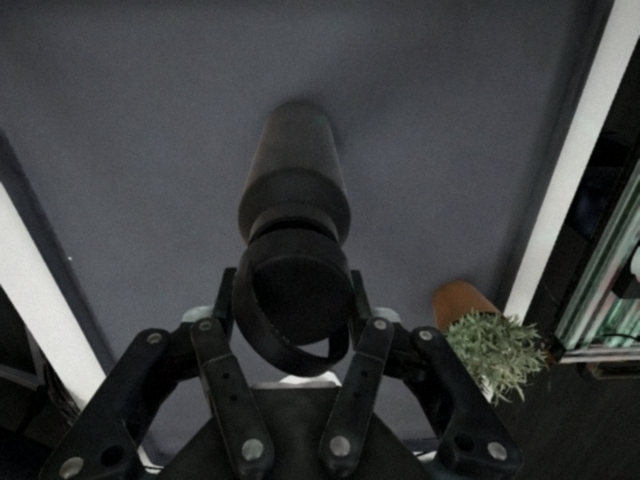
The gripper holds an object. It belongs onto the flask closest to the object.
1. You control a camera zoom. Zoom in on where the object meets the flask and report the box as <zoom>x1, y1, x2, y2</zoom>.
<zoom>180, 170, 400, 390</zoom>
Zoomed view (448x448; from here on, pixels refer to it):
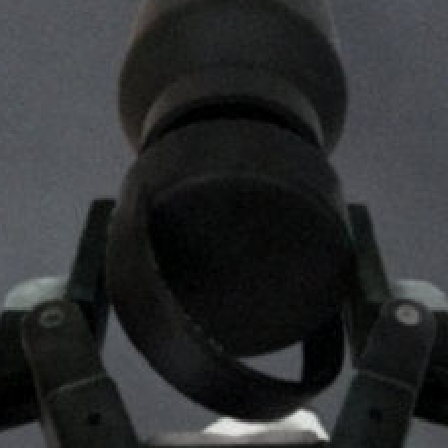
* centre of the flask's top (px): (231, 175)
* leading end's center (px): (232, 215)
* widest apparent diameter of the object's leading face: 229 px
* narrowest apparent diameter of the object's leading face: 179 px
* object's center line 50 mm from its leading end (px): (232, 367)
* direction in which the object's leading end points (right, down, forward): [-0.06, -0.54, 0.84]
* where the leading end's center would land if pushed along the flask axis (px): (233, 185)

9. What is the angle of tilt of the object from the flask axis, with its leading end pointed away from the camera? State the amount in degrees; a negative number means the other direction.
0

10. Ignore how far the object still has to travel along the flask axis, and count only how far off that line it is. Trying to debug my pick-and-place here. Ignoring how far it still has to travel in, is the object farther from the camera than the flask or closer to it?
Farther

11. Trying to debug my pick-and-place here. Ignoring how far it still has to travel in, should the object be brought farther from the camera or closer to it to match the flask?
Closer
